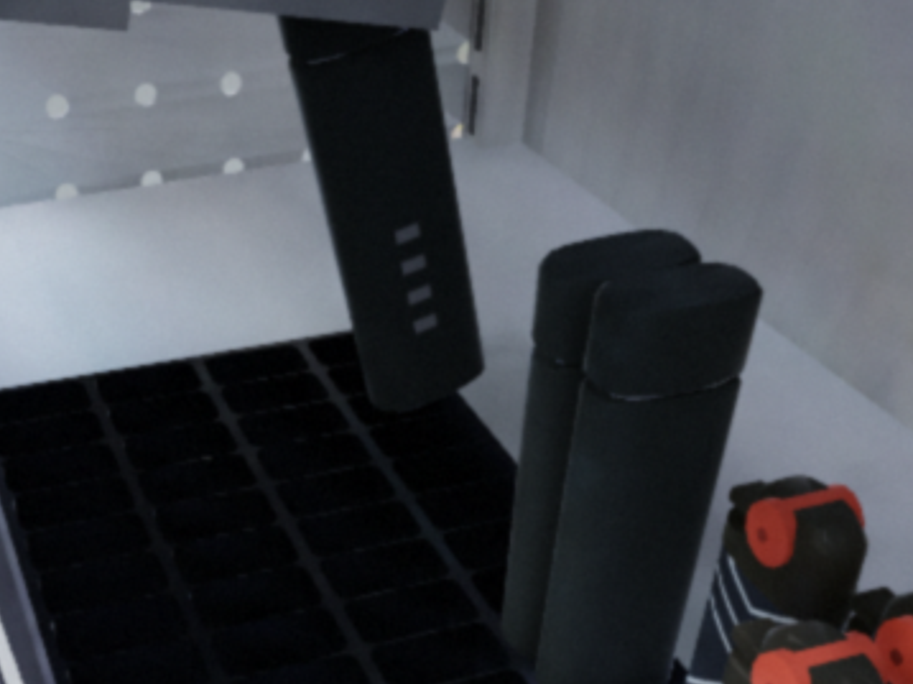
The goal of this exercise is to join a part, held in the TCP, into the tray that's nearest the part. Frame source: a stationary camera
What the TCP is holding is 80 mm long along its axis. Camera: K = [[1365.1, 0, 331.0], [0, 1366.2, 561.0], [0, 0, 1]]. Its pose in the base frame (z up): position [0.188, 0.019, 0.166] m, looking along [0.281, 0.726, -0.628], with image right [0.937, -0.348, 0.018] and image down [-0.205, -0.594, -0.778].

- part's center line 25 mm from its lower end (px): (404, 271)

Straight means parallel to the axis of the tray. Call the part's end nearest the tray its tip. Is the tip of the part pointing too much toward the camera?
No
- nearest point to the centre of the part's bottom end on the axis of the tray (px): (443, 382)

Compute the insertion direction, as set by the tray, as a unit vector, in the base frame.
[0.00, 0.00, -1.00]

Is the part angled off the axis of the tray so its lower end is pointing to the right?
yes

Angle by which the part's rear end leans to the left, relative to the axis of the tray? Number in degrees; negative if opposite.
12

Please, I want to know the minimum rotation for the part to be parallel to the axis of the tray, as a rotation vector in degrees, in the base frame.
[-1, 14, 0]
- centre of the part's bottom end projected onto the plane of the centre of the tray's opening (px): (423, 454)

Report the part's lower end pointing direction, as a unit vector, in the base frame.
[0.25, 0.02, -0.97]

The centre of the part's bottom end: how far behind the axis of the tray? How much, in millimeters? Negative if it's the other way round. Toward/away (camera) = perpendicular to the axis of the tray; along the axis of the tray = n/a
-1.2
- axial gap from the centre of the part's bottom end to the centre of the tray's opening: 15.3 mm

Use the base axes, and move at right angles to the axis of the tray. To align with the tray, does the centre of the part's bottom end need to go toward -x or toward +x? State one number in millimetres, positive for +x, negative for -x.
3.1
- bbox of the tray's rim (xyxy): [303, 326, 610, 618]
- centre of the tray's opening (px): (438, 451)
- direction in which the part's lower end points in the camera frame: [0.21, 0.69, 0.69]
